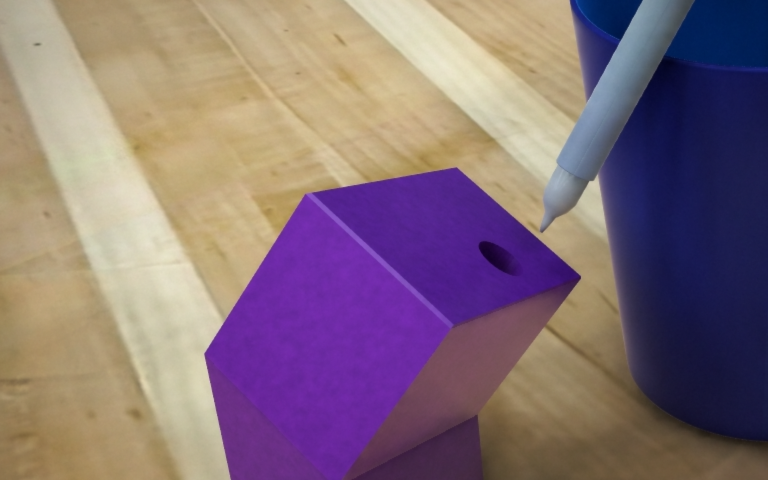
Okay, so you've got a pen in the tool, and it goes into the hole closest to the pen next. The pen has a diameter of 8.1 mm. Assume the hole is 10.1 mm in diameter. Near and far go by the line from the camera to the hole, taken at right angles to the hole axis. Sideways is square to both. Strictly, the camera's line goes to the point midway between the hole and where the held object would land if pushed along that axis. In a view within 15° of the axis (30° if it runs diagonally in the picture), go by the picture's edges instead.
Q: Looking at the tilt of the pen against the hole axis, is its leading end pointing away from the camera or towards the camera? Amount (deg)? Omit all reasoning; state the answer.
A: 2 degrees towards

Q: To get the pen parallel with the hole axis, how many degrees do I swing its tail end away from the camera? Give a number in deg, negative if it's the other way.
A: -2

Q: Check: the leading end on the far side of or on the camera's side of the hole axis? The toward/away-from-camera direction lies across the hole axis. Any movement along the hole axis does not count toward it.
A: Far side

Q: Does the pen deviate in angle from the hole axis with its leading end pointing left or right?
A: Right

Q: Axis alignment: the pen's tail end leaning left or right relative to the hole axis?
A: Left

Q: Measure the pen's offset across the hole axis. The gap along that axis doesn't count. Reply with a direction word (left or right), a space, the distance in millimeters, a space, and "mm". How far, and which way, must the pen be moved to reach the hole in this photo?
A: left 3 mm

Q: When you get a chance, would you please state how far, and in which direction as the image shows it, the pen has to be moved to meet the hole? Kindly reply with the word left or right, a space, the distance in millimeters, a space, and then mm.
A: left 3 mm
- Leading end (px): (541, 231)
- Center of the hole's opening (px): (500, 258)
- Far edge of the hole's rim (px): (506, 250)
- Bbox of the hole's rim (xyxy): [478, 241, 523, 276]
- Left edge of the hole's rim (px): (479, 242)
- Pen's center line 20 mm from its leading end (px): (590, 142)
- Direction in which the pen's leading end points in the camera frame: [-0.42, 0.83, 0.36]
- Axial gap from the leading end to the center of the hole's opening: 7 mm
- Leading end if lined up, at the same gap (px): (521, 230)
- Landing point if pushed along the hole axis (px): (520, 259)
